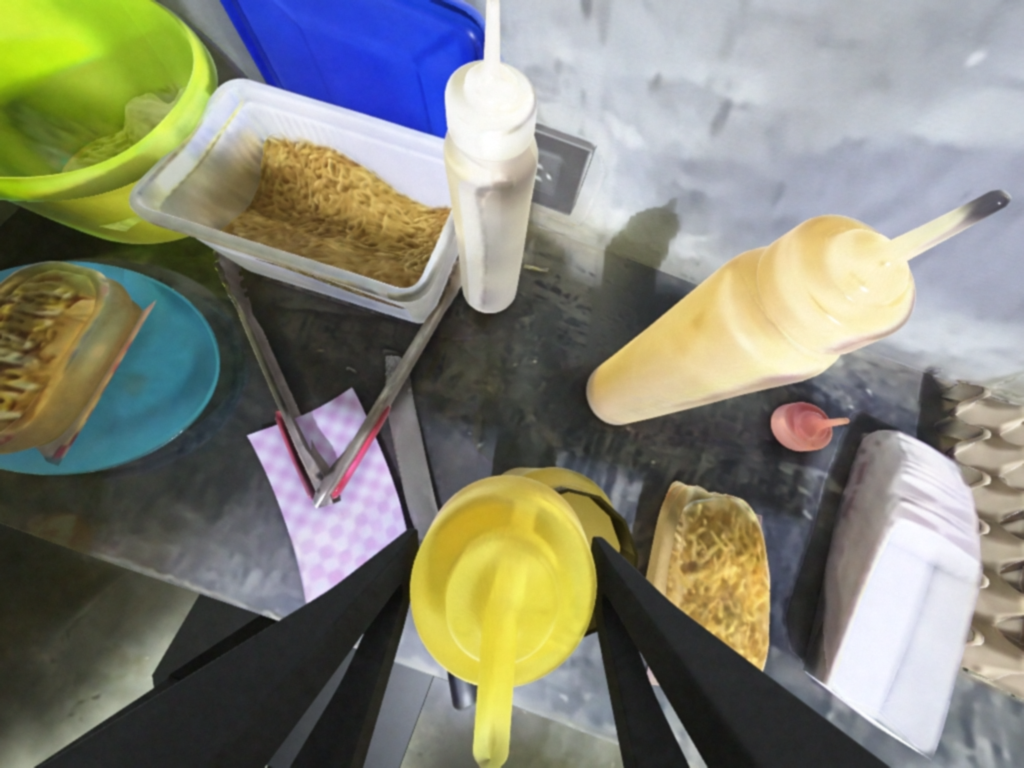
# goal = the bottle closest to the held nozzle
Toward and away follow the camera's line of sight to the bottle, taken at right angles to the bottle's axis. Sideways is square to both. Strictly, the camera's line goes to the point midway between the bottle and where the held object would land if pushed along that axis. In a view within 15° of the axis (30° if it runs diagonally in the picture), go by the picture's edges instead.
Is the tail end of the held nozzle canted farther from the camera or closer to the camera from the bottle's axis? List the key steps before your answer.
Leading end at [504, 558]
50 mm back along its center line: [493, 730]
If it were straight, that would be at [520, 643]
The difference has a component of 58.7 px farther from the camera
At about 6.68 px/mm, that's 58.7 / 6.68 = 8.8 mm
Its tail end leans asin(8.8 / 50) = 10° that way, so its leading end points closer to the camera
Answer: Farther
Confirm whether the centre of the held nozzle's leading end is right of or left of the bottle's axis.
Left
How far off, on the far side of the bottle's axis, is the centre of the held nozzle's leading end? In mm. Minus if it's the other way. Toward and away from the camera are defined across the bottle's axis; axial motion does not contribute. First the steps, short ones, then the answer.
Leading end at [504, 558], bottle at [573, 559]
Gap along the axis ≈ 12.9 mm
Pushed straight on, it lands at [503, 548]
Its miss has a component of 50.9 px closer to the camera
Scale that way ≈ 2.89 px/mm
Offset = 50.9 / 2.89 = 17.6 mm
Answer: -17.6
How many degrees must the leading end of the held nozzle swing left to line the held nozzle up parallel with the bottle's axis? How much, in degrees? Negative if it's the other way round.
12
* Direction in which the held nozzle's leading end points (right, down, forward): [0.02, 0.00, 1.00]
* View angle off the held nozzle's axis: 30°
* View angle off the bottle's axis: 21°
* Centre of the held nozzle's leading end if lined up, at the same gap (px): [584, 571]
